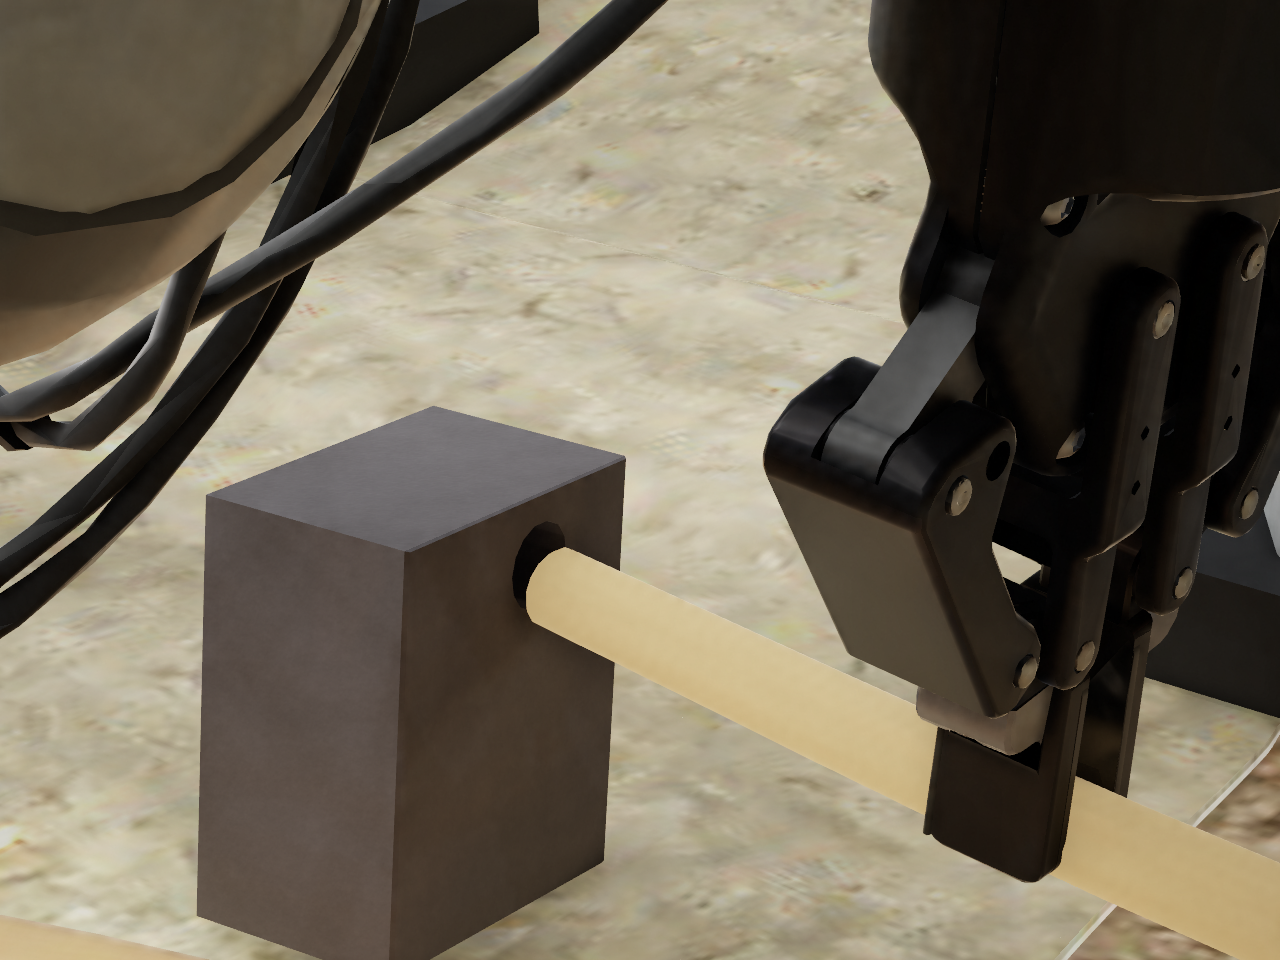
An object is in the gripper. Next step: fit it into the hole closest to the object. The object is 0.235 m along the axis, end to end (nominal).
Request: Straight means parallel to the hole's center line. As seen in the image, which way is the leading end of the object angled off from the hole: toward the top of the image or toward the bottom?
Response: top
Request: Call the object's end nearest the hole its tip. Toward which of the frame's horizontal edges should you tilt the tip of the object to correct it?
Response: Toward the bottom edge
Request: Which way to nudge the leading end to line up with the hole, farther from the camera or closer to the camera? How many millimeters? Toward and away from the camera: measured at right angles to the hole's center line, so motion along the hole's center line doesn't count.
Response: closer, 3 mm
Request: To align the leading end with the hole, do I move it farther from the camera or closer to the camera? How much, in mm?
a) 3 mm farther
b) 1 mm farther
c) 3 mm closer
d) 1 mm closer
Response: c
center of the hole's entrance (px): (539, 565)
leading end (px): (547, 583)
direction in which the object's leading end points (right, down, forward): [-0.80, -0.33, 0.50]
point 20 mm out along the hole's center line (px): (638, 593)
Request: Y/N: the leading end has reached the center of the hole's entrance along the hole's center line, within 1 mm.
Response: yes
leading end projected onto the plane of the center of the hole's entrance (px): (543, 582)
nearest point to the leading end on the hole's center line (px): (543, 566)
